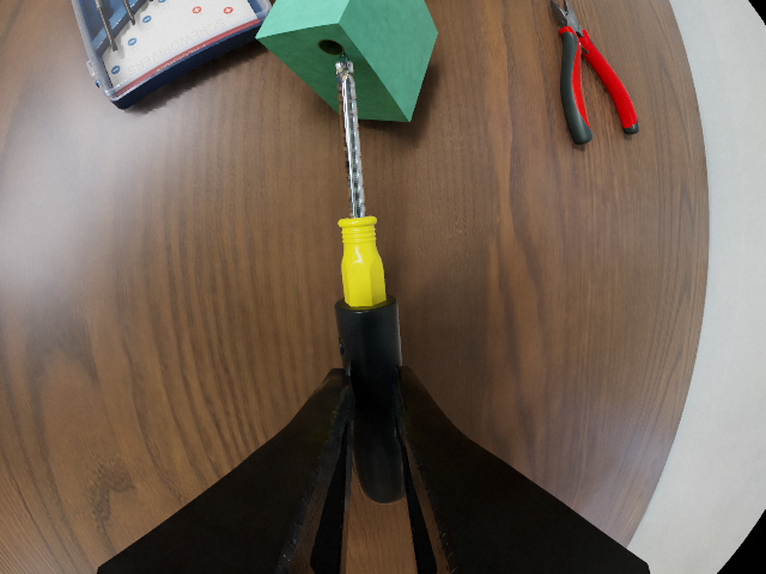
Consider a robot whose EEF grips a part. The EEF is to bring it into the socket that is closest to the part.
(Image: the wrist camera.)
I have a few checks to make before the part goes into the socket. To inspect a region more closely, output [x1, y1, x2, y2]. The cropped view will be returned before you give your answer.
[250, 30, 390, 170]
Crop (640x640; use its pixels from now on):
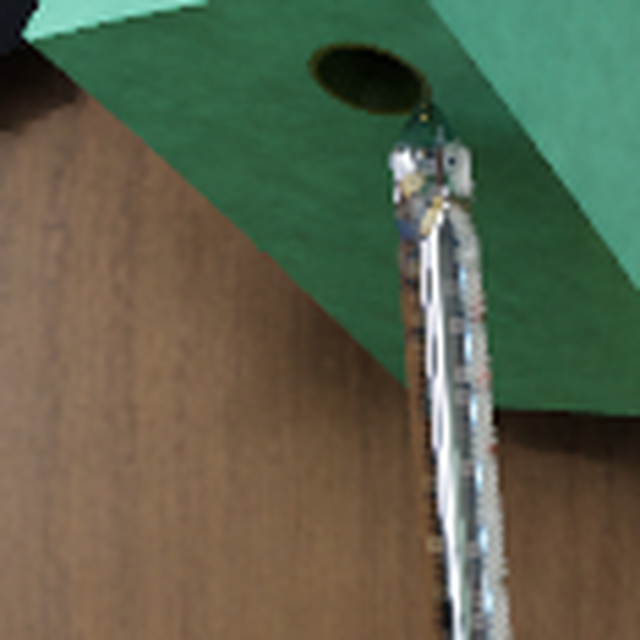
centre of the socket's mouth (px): (370, 80)
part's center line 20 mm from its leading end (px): (450, 403)
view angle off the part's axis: 65°
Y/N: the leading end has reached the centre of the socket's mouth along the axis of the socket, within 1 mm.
yes
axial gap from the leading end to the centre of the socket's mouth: 1 mm
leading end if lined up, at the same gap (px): (366, 87)
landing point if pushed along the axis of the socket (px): (429, 95)
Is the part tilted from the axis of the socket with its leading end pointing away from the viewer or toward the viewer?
toward
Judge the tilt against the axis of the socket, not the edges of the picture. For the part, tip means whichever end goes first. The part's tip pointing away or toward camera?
toward
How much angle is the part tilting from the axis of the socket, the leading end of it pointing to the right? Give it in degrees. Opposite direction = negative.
-24
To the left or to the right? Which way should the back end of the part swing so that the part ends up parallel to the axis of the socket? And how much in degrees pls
24° left
